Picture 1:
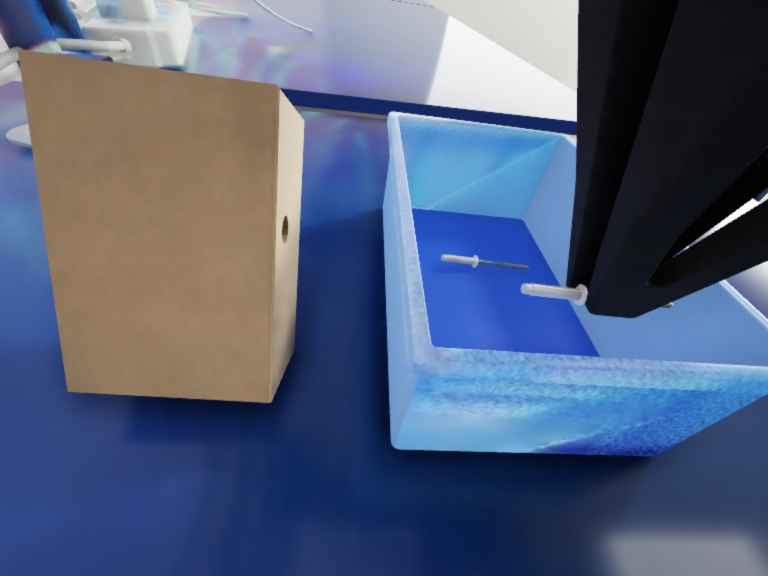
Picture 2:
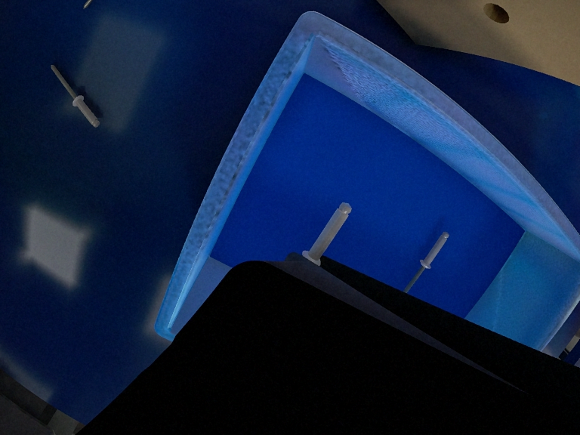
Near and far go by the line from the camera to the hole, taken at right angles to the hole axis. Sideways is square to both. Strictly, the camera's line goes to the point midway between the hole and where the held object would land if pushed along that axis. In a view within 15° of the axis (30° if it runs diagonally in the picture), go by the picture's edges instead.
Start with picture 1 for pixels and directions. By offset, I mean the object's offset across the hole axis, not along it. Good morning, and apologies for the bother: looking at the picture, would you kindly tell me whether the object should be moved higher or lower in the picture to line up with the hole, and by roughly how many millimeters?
Higher, by 9.6 mm
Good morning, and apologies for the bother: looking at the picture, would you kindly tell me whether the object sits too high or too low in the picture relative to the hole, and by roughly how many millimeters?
Too low, by 9.6 mm
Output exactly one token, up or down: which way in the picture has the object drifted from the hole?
down
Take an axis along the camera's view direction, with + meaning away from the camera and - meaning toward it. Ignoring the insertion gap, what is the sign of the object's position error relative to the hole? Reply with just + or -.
-
